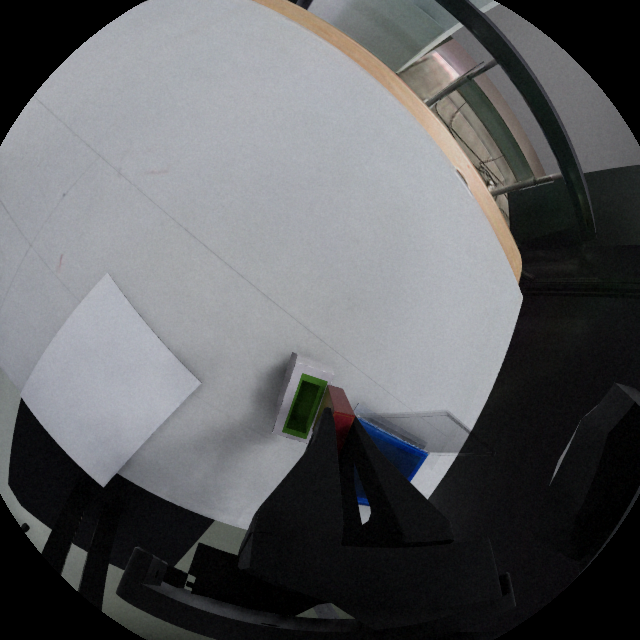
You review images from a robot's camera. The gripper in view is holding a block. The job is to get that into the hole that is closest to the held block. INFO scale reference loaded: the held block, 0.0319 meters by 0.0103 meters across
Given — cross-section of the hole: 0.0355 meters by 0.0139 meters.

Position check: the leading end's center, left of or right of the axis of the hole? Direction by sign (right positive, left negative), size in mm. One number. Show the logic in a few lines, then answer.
Leading end at (327, 408), hole at (304, 407)
Gap along the axis ≈ 4.7 mm
Pushed straight in, it lands at (326, 406)
Its miss has a component of 22.7 px right
Scale that way ≈ 1.55 px/mm
Offset = 22.7 / 1.55 = 14.6 mm
Final answer: 14.6
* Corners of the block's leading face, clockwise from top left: (327, 383), (342, 388), (327, 431), (312, 428)
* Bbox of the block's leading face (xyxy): [312, 383, 342, 431]
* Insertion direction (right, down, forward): [-0.04, -0.02, 1.00]
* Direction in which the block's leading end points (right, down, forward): [-0.05, -0.04, 1.00]
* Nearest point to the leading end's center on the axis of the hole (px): (304, 410)
